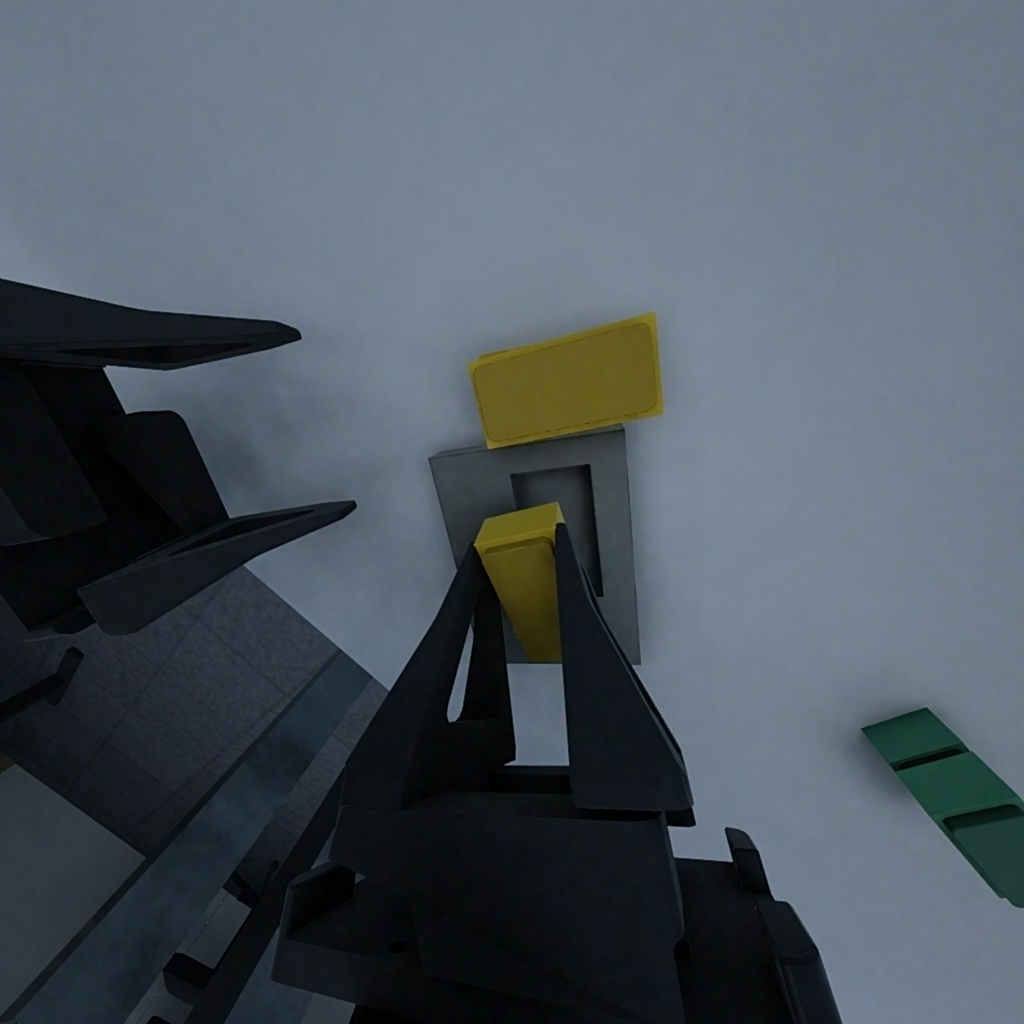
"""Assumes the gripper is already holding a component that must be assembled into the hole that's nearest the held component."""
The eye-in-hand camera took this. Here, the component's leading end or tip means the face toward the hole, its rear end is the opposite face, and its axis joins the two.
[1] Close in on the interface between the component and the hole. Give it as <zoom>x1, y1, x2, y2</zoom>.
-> <zoom>390, 360, 700, 670</zoom>
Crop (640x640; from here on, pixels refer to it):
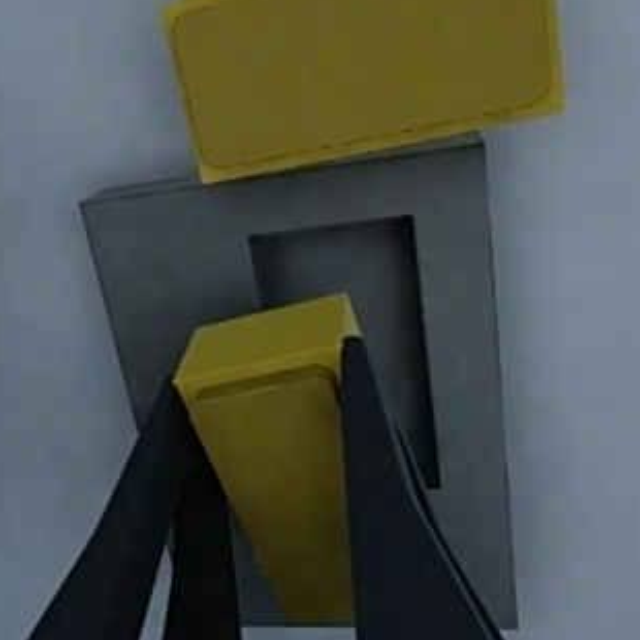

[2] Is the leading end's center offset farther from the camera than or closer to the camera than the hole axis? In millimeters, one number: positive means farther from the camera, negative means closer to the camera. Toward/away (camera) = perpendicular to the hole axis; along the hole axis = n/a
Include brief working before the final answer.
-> Leading end at (317, 435), hole at (348, 366)
Gap along the axis ≈ 19.2 mm
Pushed straight in, it lands at (326, 395)
Its miss has a component of 32.0 px farther from the camera
Scale that way ≈ 3.79 px/mm
Offset = 32.0 / 3.79 = 8.4 mm
So: 8.4

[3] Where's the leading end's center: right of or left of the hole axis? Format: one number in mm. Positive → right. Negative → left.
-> -3.7

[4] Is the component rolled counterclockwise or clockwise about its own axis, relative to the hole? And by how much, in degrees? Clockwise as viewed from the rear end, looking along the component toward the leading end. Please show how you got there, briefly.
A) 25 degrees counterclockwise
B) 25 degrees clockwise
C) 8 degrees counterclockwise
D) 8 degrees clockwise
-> Across its leading end, its midline runs from (249, 448) to (389, 422)
Matched to the hole, that would run from (246, 440) to (391, 431)
So it's rolled about 8° counterclockwise
So: C

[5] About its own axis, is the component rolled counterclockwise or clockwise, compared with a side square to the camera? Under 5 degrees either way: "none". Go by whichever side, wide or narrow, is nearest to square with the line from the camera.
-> counterclockwise

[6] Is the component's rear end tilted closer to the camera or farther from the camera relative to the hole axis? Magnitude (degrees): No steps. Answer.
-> farther, 8 degrees

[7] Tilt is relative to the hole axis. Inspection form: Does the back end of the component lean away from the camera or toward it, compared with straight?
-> The back end leans 8° away from the camera.

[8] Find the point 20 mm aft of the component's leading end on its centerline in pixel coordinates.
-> (308, 502)

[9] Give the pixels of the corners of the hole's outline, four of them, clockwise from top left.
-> (247, 235), (412, 213), (441, 488), (294, 494)
